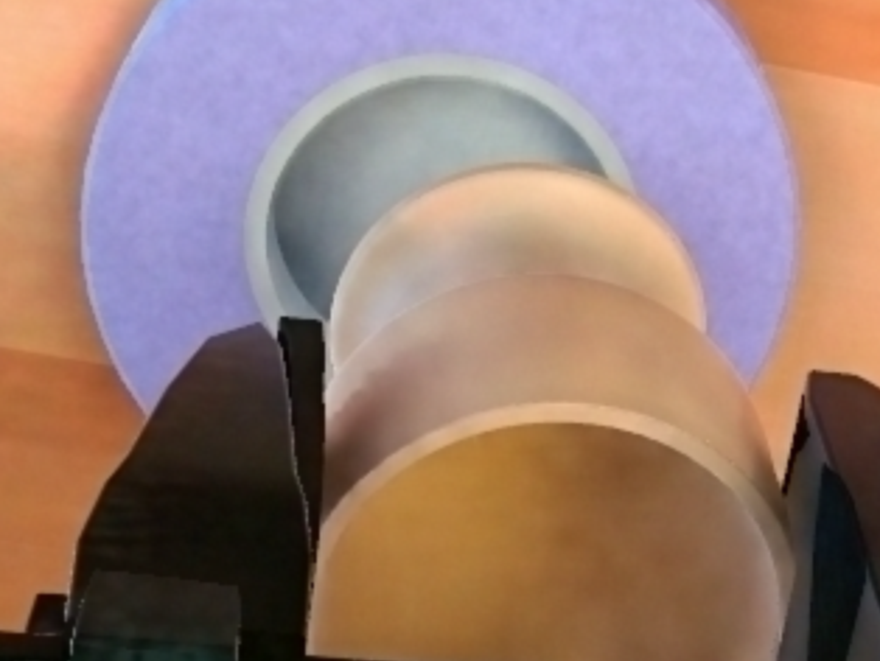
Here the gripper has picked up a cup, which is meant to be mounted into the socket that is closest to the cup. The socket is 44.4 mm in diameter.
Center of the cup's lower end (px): [518, 331]
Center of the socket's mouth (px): [443, 242]
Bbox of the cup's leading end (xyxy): [329, 159, 703, 492]
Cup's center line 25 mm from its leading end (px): [530, 447]
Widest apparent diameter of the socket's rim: 355 px
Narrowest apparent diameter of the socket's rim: 326 px
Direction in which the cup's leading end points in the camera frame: [-0.08, -0.37, 0.93]
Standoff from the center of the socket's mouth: 2.64 cm
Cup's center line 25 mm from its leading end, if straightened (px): [523, 434]
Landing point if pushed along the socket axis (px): [514, 241]
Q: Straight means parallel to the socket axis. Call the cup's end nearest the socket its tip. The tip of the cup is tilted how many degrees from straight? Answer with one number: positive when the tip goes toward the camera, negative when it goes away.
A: +3°
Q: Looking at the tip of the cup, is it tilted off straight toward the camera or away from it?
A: Toward
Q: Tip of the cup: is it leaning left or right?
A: Left.
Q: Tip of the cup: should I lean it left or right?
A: Right.
